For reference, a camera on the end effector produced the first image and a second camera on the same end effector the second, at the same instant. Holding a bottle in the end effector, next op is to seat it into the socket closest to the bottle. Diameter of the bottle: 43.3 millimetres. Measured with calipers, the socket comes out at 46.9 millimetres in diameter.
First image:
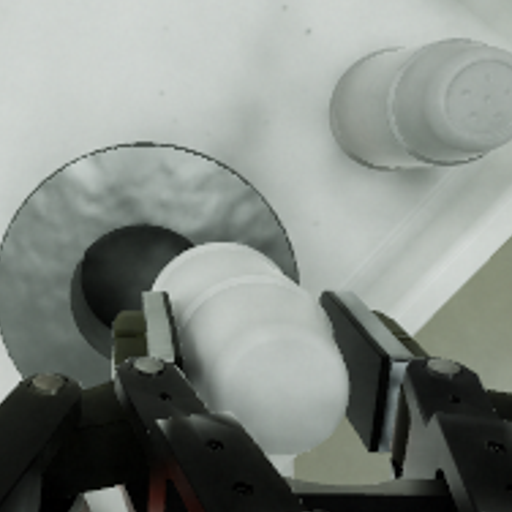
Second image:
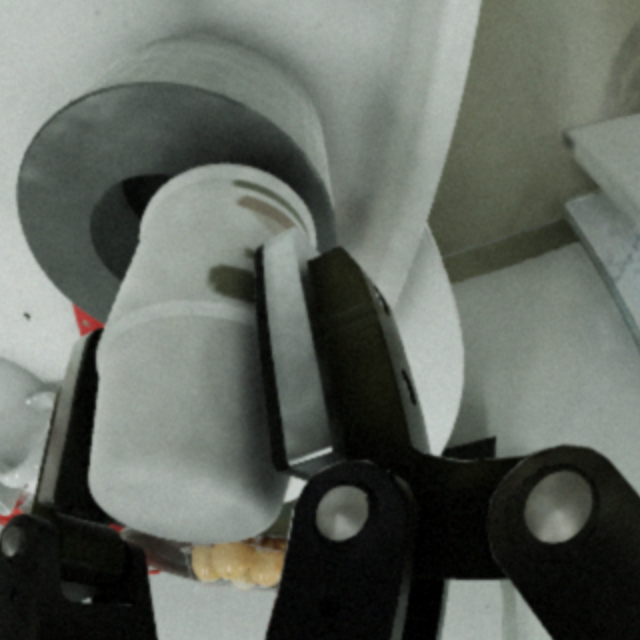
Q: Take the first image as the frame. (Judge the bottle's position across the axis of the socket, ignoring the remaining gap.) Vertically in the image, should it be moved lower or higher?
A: Higher
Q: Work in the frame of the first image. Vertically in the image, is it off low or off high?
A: Low
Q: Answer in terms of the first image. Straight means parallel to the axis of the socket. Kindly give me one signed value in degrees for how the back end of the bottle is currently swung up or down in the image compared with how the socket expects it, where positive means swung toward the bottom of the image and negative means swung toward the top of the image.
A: -2°
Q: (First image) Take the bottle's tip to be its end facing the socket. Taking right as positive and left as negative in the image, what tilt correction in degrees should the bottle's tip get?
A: 5°
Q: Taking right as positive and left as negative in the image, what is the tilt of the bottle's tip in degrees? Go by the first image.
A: -5°
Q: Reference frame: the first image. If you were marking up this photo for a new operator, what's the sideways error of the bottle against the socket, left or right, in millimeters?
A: Right, 23 mm
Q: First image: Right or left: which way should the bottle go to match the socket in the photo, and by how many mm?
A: Left, 23 mm
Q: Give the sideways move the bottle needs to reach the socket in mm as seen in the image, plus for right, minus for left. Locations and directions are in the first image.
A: -23 mm
